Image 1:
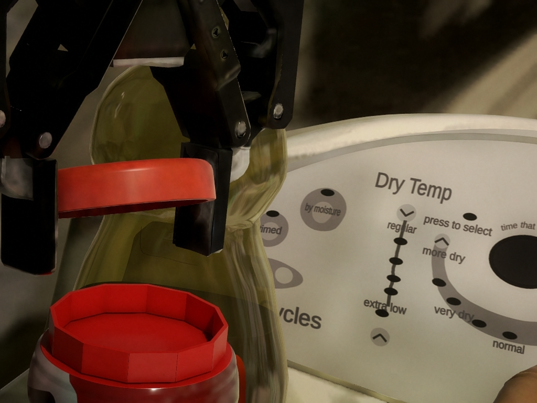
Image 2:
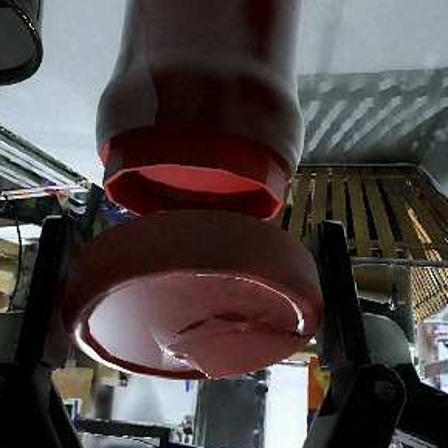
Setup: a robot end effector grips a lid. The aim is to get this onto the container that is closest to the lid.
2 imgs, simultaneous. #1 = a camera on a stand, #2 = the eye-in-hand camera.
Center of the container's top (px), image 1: (139, 316)
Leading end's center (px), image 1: (118, 210)
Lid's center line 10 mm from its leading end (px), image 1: (115, 180)
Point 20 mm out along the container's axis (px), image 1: (143, 259)
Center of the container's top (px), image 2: (192, 202)
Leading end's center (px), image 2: (194, 287)
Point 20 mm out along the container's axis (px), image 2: (186, 262)
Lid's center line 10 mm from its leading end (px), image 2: (194, 321)
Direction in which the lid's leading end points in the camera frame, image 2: [-0.04, -0.75, 0.66]
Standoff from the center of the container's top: 30.6 mm
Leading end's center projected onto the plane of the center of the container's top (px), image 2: (205, 182)
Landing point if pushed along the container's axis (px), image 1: (112, 295)
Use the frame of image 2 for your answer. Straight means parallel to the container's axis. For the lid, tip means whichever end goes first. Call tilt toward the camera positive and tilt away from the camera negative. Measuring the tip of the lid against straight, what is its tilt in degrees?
-22°
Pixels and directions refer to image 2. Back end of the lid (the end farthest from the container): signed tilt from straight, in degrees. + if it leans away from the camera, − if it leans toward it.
-22°
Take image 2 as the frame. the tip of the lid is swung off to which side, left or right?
left
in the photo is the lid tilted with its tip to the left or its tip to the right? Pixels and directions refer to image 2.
left
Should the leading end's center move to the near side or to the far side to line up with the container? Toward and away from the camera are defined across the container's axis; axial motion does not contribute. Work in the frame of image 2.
Far side
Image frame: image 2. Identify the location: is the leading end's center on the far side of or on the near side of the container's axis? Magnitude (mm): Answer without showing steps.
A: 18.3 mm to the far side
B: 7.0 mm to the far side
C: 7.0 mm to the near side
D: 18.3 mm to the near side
D
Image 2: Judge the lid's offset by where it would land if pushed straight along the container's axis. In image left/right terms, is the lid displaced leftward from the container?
No
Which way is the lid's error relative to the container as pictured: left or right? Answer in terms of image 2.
Right
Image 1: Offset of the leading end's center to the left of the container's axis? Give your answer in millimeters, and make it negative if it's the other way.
9.3
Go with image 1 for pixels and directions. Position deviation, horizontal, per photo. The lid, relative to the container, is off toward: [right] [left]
Left
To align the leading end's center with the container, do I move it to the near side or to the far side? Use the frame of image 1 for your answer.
Near side
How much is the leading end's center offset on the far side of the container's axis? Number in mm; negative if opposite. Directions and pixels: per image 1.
16.1
